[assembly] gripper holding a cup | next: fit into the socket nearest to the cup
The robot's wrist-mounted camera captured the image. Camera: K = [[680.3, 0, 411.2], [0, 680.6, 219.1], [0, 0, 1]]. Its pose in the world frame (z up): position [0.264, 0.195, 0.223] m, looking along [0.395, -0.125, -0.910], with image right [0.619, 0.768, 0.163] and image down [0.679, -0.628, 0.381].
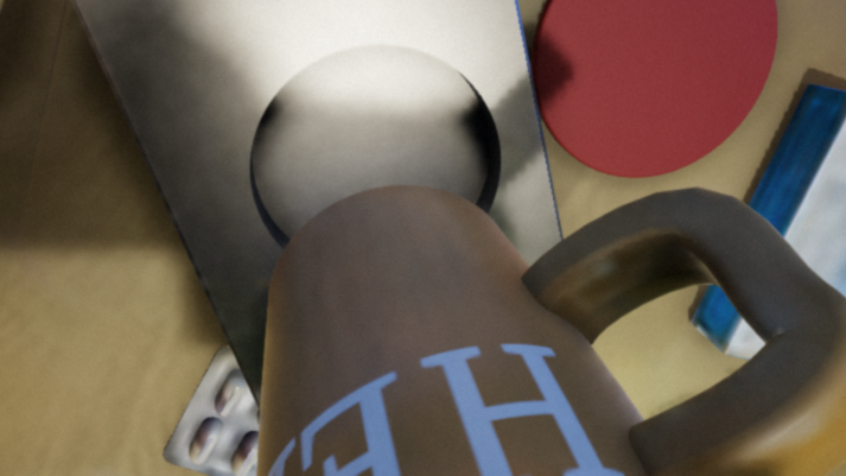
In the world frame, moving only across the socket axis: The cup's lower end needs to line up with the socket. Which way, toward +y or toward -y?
+y
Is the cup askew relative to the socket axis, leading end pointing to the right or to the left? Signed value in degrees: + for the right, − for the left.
0
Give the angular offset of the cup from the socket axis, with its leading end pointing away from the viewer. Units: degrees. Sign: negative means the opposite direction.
-10
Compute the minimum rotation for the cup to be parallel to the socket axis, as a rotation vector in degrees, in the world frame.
[-4, -10, 0]
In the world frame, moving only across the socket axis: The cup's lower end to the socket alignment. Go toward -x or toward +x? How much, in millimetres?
26.9 mm -x
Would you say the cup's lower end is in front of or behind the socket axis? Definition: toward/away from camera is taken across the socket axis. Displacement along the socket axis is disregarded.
behind
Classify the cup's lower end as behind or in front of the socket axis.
behind
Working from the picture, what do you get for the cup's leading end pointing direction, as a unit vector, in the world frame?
[-0.17, 0.07, -0.98]
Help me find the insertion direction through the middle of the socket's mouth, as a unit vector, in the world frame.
[0.00, 0.00, -1.00]
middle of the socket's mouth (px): (379, 172)
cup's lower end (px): (391, 286)
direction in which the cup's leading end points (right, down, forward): [-0.21, -0.53, 0.82]
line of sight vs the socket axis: 20°
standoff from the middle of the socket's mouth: 12.9 mm
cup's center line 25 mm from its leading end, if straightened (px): (403, 328)
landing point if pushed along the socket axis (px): (386, 267)
